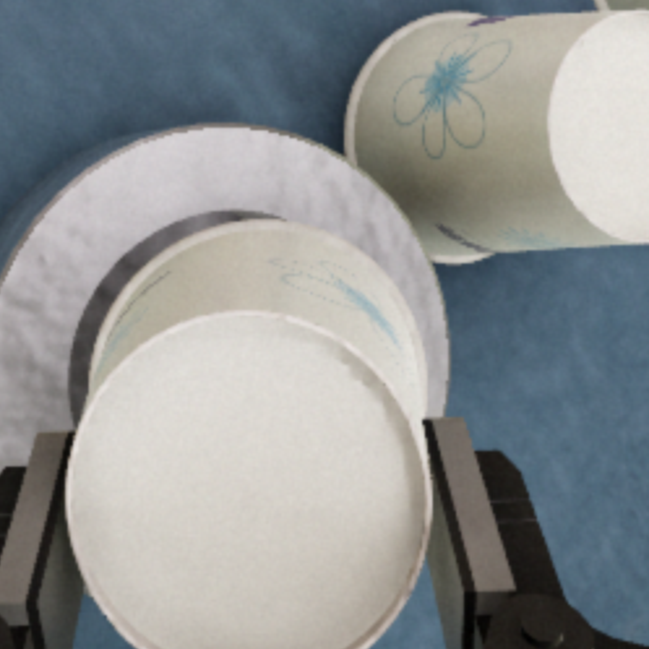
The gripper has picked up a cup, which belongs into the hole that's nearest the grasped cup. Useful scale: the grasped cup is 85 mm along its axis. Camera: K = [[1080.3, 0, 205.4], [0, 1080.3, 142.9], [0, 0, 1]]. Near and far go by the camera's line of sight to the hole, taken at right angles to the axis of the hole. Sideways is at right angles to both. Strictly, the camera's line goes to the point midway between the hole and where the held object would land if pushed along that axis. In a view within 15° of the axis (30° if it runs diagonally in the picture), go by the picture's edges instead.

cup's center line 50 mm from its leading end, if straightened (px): (360, 448)

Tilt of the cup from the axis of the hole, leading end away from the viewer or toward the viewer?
away

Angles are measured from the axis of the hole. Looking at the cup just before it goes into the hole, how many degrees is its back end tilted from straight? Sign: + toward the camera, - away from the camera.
+19°
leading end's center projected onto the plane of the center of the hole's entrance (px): (235, 377)
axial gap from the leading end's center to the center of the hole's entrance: 17.8 mm
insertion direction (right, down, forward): [-0.30, 0.02, 0.95]
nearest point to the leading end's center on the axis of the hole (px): (256, 387)
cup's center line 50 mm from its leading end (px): (257, 444)

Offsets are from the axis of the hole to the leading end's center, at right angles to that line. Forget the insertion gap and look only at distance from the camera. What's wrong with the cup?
Too far from the camera.
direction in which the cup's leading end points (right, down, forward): [0.06, 0.05, 1.00]
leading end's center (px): (261, 392)
